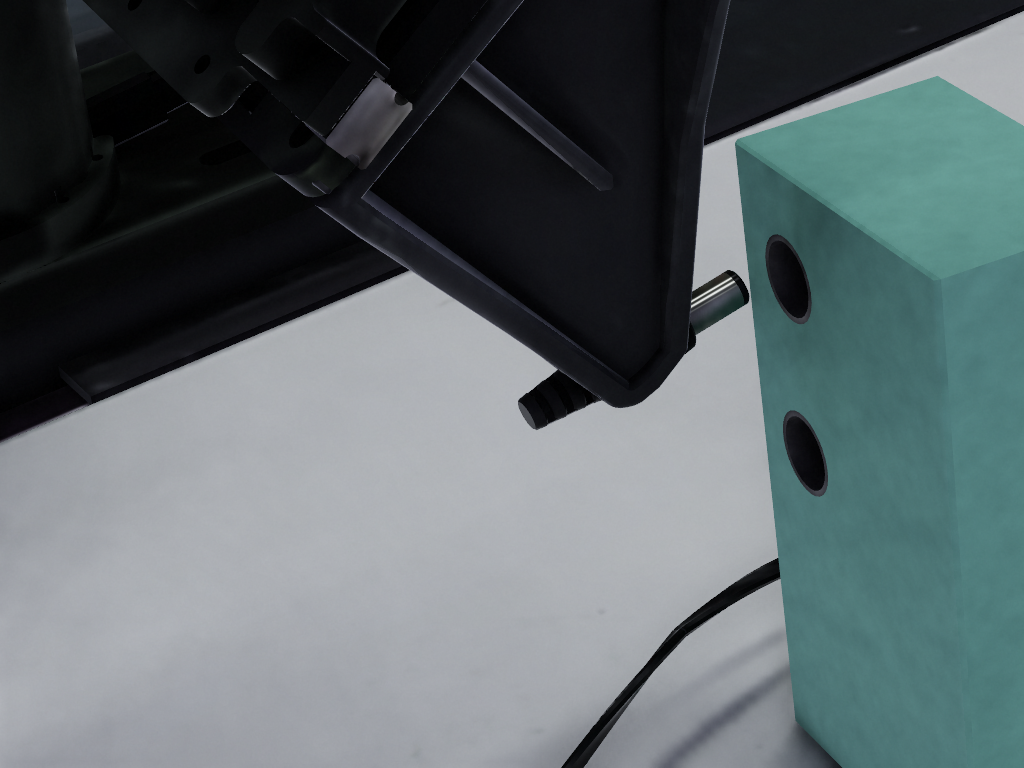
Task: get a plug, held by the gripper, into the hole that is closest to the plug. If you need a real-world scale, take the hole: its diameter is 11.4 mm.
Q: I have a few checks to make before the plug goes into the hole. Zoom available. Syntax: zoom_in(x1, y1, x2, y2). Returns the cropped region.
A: zoom_in(650, 190, 830, 370)
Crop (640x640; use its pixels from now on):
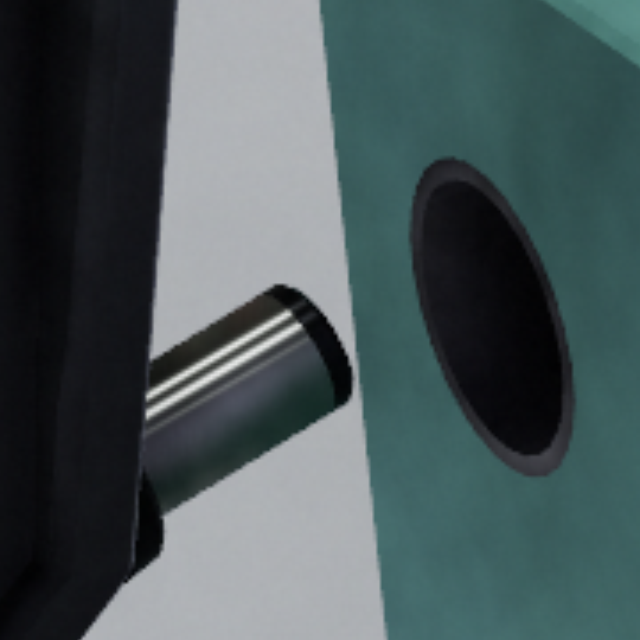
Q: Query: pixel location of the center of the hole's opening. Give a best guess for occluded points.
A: (491, 317)
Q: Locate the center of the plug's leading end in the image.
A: (318, 339)
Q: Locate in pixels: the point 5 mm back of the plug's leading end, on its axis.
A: (215, 402)
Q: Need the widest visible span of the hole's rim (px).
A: 287 px
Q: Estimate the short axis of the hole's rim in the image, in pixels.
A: 114 px
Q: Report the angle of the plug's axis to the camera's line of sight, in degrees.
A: 72°
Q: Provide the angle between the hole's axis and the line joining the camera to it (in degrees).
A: 67°
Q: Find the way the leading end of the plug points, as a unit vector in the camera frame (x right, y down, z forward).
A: [0.83, -0.51, 0.23]
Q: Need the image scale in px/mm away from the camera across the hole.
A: 10.1
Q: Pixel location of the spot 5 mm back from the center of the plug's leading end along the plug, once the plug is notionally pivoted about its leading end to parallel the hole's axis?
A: (206, 376)
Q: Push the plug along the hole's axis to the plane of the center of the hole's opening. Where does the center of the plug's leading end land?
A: (446, 297)
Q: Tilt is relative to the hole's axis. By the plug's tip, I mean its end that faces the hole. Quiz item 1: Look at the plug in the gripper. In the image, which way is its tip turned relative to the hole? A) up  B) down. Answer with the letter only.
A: A
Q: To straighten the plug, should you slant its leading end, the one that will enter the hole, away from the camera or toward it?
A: away
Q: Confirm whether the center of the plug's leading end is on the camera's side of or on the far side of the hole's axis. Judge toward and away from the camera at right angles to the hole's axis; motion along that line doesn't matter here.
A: Far side
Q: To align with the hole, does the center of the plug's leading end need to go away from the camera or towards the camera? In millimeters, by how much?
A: Towards, 4 mm
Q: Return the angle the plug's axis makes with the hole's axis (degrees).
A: 13°
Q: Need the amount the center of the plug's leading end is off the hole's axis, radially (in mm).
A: 4 mm
